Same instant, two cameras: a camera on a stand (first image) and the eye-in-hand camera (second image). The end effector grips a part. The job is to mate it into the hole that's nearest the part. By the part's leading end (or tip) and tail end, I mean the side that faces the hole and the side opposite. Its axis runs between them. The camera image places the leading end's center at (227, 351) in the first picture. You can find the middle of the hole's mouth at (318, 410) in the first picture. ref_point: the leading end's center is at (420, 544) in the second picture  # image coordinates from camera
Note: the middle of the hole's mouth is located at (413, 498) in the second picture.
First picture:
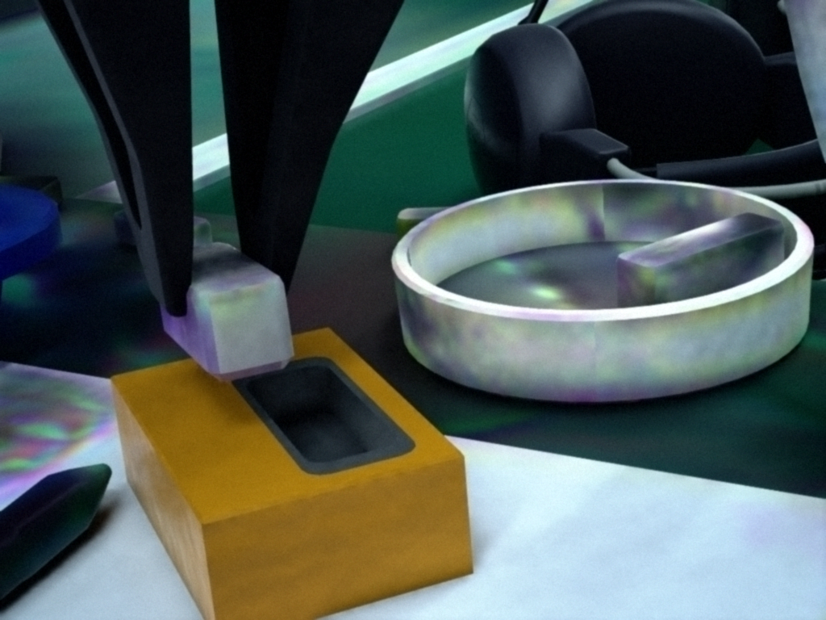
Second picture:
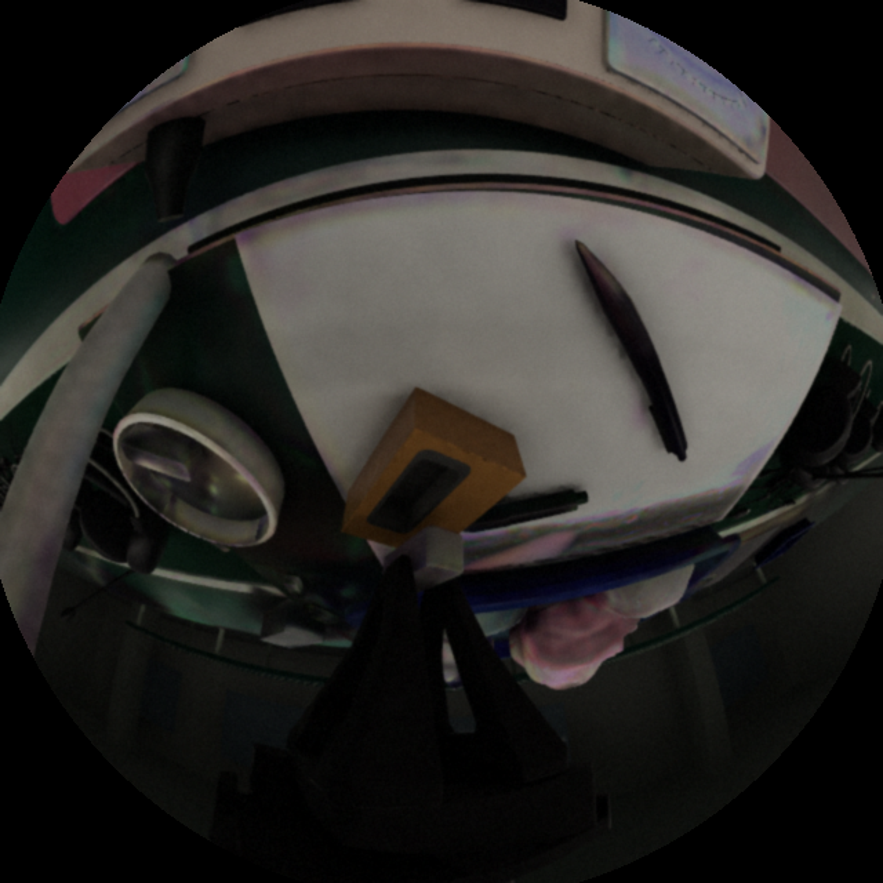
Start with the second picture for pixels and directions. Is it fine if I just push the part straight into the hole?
Not yet. Swing the part's tail end 3° right and 5° toward the camera, pivoting on its leading end. Shift the part 3 mm left and 18 mm toward the camera. Then guide it straight in.
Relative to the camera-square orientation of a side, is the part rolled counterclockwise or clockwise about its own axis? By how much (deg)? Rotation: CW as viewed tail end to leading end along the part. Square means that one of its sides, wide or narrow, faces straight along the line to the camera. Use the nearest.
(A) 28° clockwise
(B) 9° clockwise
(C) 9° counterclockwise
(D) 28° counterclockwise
A
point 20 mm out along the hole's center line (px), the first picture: (305, 302)
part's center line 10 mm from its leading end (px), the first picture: (219, 297)
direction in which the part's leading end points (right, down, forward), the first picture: [0.12, 0.96, 0.26]
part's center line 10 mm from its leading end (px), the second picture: (419, 568)
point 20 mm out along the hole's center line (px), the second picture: (412, 548)
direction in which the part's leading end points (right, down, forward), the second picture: [0.02, -0.74, 0.67]
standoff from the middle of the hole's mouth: 8 mm
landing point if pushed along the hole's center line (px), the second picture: (420, 526)
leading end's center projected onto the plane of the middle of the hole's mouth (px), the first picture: (233, 395)
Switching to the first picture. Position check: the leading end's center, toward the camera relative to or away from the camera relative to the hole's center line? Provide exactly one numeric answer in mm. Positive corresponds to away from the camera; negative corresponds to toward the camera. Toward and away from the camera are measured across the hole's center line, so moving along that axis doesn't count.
11
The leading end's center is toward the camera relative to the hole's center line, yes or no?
no
